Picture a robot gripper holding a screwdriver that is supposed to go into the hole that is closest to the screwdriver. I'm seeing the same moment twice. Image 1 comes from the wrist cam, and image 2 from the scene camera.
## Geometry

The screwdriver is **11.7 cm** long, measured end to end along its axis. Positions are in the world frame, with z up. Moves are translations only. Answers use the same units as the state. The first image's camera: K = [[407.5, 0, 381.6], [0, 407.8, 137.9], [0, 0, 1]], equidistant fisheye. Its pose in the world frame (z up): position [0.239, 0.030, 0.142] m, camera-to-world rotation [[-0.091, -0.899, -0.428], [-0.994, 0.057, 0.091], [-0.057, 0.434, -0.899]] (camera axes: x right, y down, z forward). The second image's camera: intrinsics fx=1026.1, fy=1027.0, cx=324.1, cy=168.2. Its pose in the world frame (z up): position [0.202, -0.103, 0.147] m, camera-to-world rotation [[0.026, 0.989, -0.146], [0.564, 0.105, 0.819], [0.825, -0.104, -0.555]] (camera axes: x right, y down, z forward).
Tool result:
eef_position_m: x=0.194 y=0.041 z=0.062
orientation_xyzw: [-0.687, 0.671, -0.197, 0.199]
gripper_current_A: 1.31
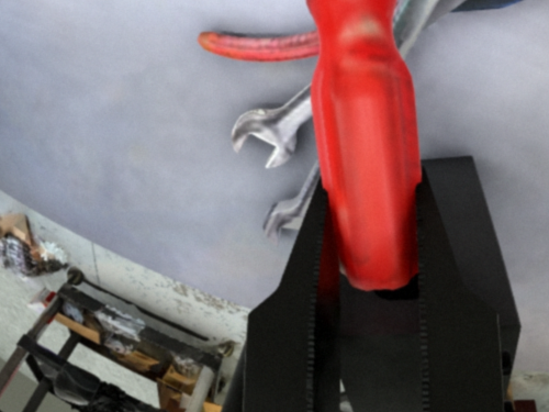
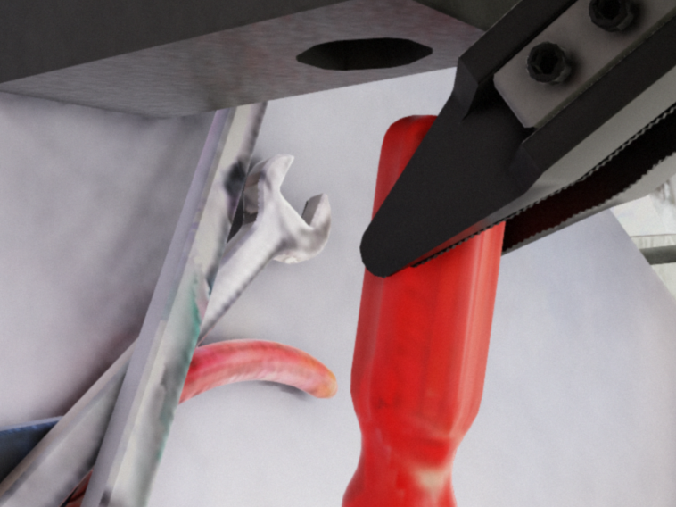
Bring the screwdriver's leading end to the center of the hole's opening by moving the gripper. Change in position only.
x=-0.012 y=-0.004 z=-0.013
